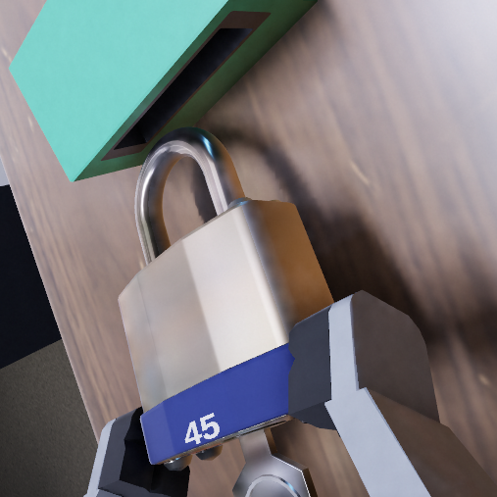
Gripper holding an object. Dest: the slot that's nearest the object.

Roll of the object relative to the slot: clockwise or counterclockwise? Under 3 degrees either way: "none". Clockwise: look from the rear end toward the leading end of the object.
none
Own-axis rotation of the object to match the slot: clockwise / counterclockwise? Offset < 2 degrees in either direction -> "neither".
neither
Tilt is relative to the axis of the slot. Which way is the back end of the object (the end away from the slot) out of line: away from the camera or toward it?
Toward it
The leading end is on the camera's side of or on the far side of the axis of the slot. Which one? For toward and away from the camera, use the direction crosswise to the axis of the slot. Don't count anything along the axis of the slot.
Far side
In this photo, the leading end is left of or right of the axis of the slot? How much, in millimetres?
Left, 8.7 mm
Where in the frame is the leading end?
(164, 139)
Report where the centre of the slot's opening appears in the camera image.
(178, 93)
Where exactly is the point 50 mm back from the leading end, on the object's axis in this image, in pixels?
(221, 327)
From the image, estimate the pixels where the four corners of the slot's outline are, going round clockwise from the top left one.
(220, 28), (253, 28), (146, 143), (112, 150)
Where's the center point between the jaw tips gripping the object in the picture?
(235, 372)
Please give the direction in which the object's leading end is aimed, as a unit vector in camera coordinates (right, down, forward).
[-0.29, -0.86, 0.43]
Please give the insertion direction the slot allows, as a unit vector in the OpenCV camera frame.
[-0.51, -0.84, 0.20]
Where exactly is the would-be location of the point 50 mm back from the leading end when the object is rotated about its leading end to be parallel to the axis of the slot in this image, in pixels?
(266, 311)
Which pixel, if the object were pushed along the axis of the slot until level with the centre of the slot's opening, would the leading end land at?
(158, 130)
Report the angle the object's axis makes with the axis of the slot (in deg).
18 degrees
